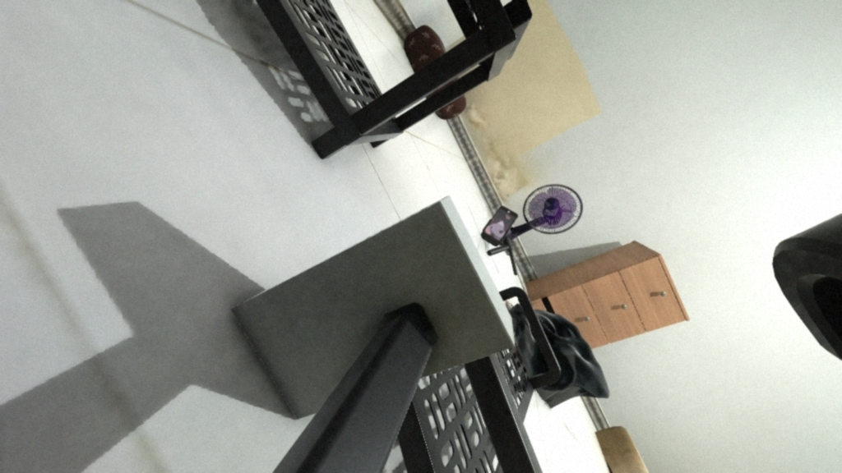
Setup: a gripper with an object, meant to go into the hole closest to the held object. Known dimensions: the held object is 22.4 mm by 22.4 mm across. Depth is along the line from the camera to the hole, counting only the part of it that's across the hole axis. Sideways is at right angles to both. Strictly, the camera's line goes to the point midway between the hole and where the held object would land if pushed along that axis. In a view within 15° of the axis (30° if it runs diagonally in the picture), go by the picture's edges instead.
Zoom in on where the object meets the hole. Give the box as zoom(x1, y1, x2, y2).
zoom(250, 213, 510, 473)
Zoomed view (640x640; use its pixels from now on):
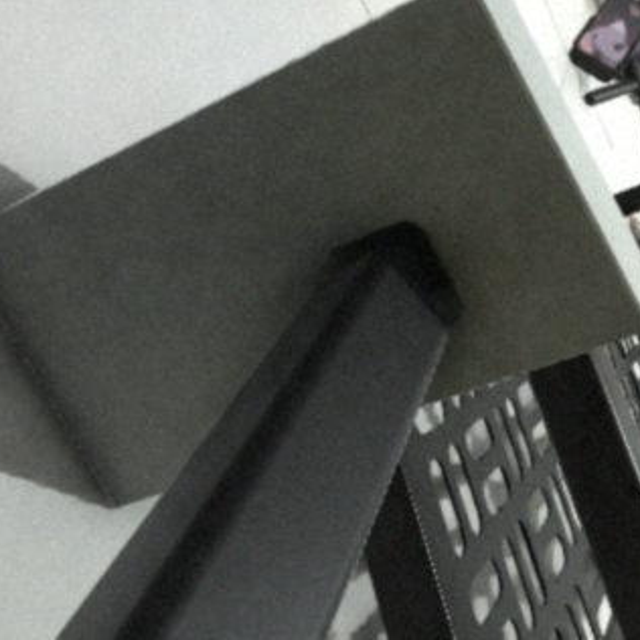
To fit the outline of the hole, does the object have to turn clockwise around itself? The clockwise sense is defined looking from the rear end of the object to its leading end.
yes
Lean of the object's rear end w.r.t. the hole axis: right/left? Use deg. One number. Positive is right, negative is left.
-1
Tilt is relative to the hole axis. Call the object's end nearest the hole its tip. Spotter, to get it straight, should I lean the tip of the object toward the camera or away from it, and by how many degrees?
Away from the camera, 4°
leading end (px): (379, 312)
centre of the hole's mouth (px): (392, 287)
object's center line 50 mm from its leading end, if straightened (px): (278, 509)
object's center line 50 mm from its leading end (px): (261, 520)
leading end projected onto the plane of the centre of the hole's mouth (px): (388, 294)
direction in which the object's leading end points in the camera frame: [0.27, -0.26, 0.93]
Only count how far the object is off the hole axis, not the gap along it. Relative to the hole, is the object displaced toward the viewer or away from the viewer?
Away from the viewer
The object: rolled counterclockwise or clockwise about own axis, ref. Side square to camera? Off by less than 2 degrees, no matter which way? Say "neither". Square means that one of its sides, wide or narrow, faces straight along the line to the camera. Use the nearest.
clockwise
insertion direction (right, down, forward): [0.22, -0.22, 0.95]
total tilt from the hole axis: 4 degrees
